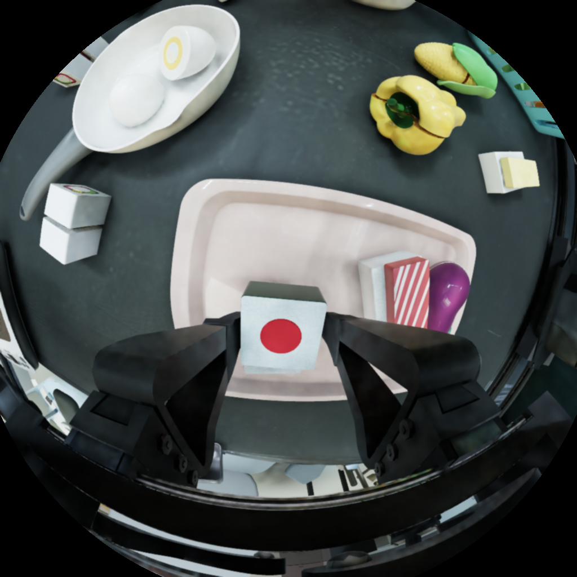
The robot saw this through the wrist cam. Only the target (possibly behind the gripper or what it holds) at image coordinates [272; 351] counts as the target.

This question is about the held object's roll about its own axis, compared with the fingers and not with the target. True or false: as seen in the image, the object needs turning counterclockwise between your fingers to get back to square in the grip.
True
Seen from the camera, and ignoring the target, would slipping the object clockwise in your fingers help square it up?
No
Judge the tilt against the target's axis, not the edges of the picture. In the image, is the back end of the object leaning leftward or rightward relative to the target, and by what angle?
Leftward, 3°
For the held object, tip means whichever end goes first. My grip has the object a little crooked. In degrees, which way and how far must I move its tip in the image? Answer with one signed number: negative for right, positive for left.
3°
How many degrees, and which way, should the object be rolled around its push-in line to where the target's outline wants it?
4° counterclockwise.
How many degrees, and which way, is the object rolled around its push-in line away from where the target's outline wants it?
4° clockwise.
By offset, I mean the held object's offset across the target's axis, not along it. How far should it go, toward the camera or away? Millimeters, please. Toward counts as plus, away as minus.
-24.3 mm
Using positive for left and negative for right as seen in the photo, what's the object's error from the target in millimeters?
-5.8 mm
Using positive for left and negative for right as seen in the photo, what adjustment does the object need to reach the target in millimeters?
+5.8 mm
